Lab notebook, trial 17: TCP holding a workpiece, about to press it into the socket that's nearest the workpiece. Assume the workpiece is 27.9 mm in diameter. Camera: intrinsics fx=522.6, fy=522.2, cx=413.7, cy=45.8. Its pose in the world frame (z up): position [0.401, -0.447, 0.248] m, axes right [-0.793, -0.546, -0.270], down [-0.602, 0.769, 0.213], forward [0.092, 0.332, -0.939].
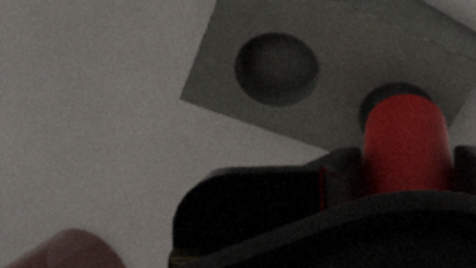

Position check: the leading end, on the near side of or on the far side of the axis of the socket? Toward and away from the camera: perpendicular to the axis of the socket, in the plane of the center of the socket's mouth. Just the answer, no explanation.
near side
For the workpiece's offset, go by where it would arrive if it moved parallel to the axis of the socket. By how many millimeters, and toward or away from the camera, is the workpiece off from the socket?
3.9 mm toward the camera.
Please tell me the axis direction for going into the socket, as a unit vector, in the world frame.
[0.40, 0.04, -0.91]
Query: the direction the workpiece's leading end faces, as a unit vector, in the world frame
[0.36, -0.01, -0.93]
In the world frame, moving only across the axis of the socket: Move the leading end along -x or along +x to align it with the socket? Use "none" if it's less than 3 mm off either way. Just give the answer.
none
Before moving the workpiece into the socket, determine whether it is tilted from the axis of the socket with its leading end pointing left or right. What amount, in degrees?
right, 4°
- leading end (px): (406, 128)
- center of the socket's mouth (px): (397, 116)
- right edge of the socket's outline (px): (435, 111)
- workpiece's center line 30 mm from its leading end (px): (407, 185)
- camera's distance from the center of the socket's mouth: 19.7 cm
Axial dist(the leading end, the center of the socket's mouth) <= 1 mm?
no
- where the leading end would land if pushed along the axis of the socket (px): (402, 106)
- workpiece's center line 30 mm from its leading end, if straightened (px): (414, 184)
